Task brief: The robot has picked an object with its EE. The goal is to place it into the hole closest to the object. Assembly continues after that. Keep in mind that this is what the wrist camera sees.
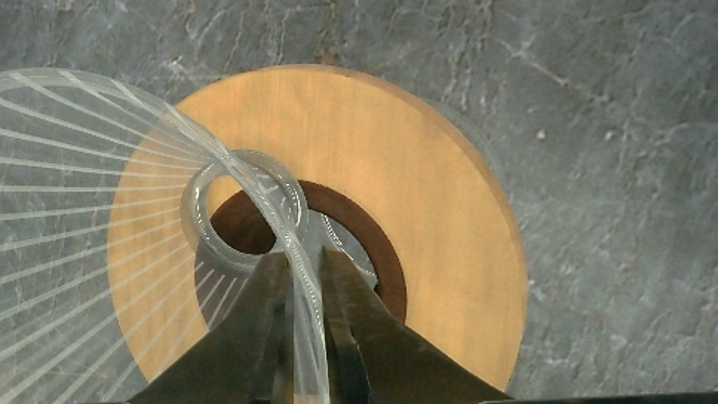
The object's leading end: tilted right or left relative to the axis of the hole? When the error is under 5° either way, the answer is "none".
none
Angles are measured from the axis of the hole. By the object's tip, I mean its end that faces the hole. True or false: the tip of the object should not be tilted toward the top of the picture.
True
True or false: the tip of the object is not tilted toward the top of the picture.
False
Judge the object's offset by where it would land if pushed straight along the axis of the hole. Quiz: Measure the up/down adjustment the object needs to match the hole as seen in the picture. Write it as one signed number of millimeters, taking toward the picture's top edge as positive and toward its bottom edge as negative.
-22 mm
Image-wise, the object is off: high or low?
High
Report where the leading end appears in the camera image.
(250, 209)
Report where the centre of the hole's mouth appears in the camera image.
(295, 290)
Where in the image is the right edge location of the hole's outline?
(379, 301)
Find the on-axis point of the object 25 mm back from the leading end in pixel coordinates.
(209, 239)
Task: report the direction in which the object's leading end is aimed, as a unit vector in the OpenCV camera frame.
[0.32, -0.26, 0.91]
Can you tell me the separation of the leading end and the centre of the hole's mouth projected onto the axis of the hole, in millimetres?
1
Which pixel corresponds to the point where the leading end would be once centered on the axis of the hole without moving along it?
(293, 292)
